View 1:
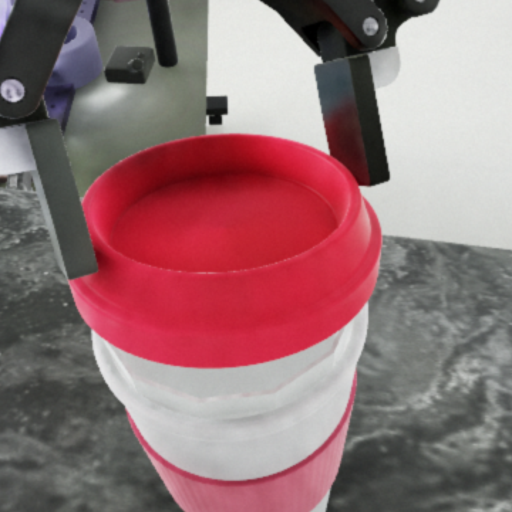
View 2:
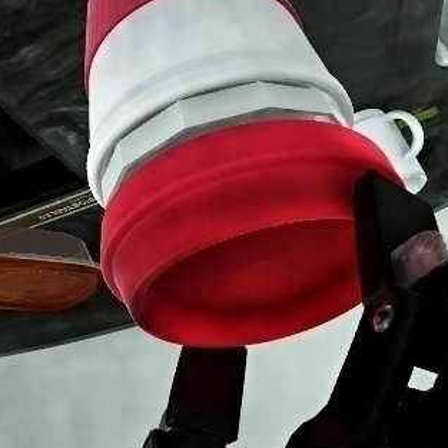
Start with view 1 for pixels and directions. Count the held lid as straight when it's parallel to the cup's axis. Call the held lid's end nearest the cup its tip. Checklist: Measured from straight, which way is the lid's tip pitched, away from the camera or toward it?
The tip is pitched 11° toward the camera.

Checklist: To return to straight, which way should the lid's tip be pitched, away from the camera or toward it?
The tip should be pitched 11° away from the camera.

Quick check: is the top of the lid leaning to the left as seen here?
No.

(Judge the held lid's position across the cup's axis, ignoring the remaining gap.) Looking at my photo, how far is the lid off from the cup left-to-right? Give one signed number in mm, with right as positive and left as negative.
+1 mm
